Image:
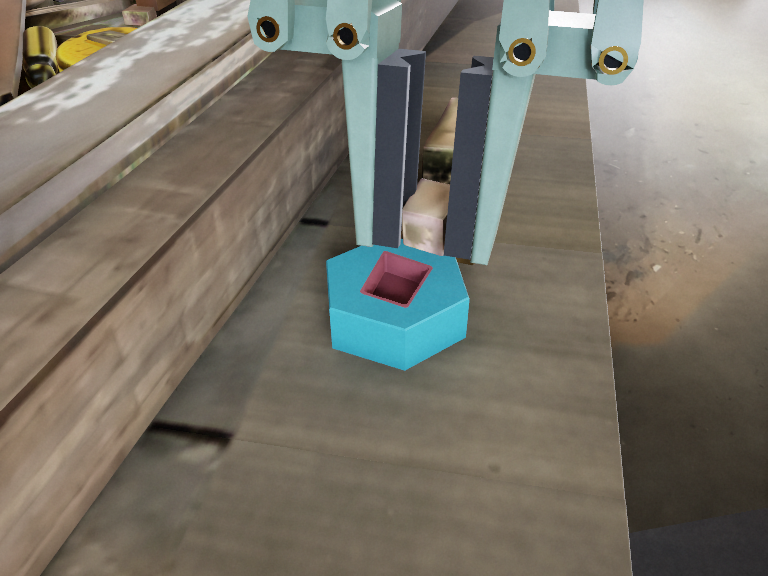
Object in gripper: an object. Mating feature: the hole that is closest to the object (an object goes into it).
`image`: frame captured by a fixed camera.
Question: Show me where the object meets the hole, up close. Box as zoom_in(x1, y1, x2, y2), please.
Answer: zoom_in(340, 150, 540, 350)
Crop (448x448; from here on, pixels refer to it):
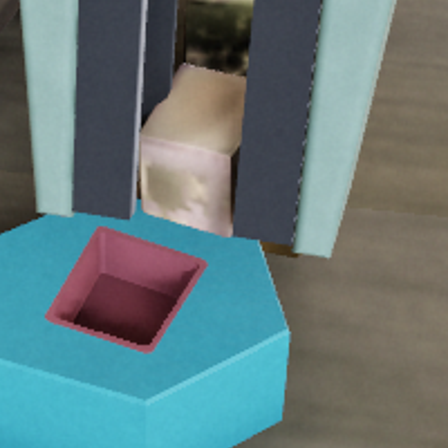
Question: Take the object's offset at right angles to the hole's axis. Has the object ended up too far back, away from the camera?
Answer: Yes
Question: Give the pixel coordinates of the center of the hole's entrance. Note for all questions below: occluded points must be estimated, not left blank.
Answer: (123, 286)
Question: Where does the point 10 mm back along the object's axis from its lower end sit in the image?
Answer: (208, 122)
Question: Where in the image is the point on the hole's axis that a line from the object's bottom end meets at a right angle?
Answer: (123, 191)
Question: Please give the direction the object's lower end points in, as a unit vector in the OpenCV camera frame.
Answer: [0.01, 0.76, 0.65]
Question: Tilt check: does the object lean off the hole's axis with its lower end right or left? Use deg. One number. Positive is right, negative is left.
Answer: 0
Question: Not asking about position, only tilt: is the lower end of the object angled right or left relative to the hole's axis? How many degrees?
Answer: 0 degrees
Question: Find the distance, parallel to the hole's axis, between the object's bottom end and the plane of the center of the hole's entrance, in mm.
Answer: 16 mm
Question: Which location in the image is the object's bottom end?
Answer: (205, 184)
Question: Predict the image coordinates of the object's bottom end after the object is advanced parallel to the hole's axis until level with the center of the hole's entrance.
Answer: (201, 279)
